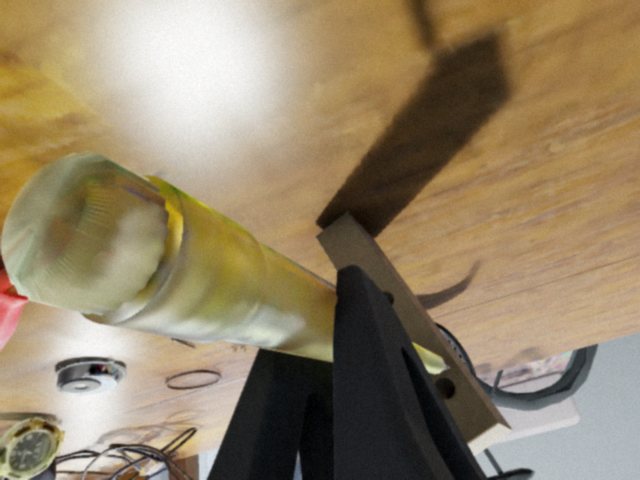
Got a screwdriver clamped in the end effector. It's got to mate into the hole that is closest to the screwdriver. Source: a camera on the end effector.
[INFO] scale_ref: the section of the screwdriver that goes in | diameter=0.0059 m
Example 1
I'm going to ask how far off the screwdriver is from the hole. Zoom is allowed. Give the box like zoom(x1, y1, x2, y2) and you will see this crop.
zoom(390, 330, 490, 430)
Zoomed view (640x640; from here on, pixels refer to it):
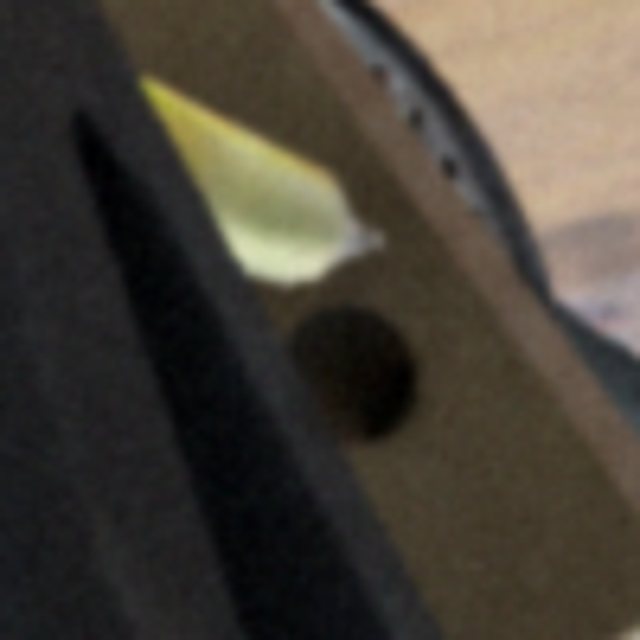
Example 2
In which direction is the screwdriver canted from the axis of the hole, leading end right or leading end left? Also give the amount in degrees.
left, 1 degree
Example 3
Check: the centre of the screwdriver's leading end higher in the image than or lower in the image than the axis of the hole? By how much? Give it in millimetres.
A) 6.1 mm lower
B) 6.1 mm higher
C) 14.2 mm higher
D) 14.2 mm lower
B
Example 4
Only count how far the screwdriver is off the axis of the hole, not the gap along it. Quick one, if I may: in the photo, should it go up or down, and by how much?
Down, 6.1 mm
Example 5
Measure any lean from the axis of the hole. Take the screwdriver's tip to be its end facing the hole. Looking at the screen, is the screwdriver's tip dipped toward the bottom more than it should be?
No
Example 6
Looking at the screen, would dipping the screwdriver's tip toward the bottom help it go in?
Yes
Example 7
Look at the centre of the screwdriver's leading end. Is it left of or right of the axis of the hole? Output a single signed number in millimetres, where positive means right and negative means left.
1.7
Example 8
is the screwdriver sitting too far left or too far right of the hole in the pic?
too far right
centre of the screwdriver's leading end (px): [359, 247]
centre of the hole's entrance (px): [347, 374]
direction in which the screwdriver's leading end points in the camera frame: [0.45, 0.31, 0.84]
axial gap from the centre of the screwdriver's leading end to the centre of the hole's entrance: 1.4 mm
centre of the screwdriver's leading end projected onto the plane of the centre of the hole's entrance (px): [366, 252]
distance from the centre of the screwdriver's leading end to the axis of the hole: 6.4 mm
